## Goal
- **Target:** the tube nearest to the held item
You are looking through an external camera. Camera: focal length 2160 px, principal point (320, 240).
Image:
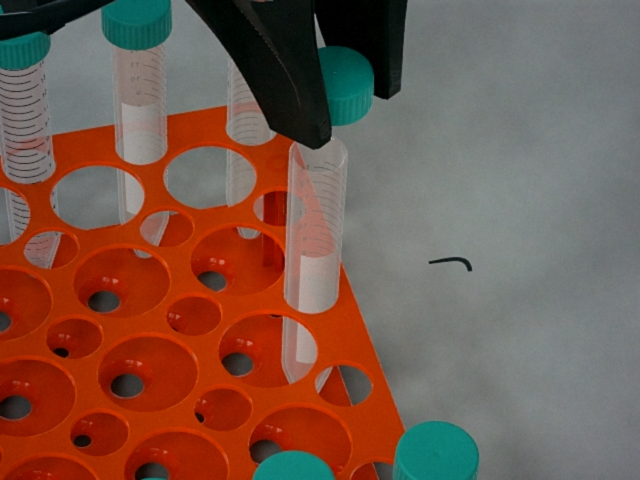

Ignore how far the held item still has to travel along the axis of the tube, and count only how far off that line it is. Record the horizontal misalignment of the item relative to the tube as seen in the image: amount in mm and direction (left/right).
4 mm right

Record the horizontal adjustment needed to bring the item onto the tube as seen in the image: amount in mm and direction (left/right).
4 mm left

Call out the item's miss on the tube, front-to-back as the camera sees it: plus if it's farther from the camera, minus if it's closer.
+1 mm

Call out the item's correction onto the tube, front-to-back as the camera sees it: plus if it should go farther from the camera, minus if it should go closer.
-1 mm
